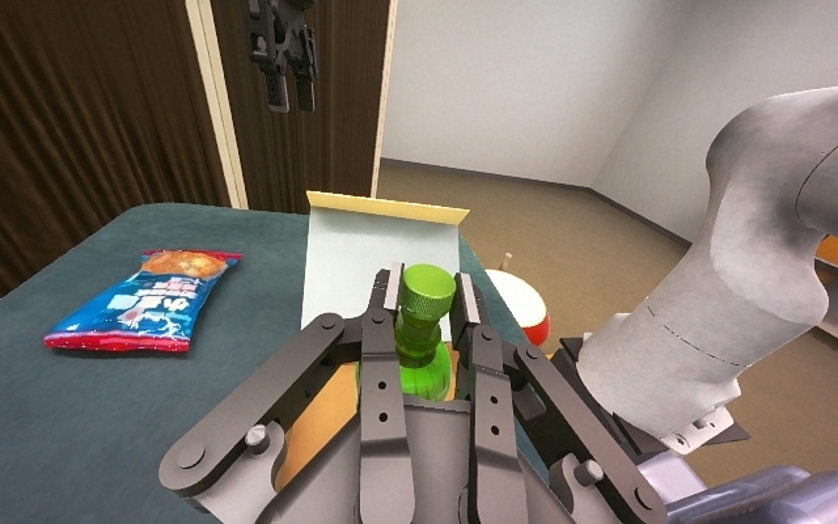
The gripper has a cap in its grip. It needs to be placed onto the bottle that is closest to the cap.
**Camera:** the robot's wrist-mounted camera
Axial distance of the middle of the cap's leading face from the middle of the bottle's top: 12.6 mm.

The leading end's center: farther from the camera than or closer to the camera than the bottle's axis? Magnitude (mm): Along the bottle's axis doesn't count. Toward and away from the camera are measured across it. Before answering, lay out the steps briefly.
Leading end at (424, 300), bottle at (420, 313)
Gap along the axis ≈ 12.6 mm
Pushed straight on, it lands at (419, 315)
Its miss has a component of 2.1 px closer to the camera
Scale that way ≈ 1.22 px/mm
Offset = 2.1 / 1.22 = 1.7 mm
So: Closer, 1.7 mm
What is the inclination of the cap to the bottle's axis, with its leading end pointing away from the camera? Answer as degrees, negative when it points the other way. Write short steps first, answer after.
Leading end at (424, 300)
10 mm back along its center line: (427, 287)
If it were straight, that would be at (427, 287)
The difference has a component of 0.3 px farther from the camera
At about 1.17 px/mm, that's 0.3 / 1.17 = 0.3 mm
Its rear end leans asin(0.3 / 10) = 2° that way, so its leading end points closer to the camera
So: -2
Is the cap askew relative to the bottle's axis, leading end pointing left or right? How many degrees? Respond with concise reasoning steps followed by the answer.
Leading end at (424, 300)
10 mm back along its center line: (427, 287)
If it were straight, that would be at (427, 287)
The difference has a component of 0.2 px left
At about 1.83 px/mm, that's 0.2 / 1.83 = 0.1 mm
Its rear end leans asin(0.1 / 10) = 1° that way, so its leading end points right
So: Right, 1°
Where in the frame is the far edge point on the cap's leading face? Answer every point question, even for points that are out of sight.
(428, 284)
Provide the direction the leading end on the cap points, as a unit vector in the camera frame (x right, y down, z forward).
[-0.19, 0.81, 0.55]
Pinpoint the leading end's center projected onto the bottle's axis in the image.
(425, 298)
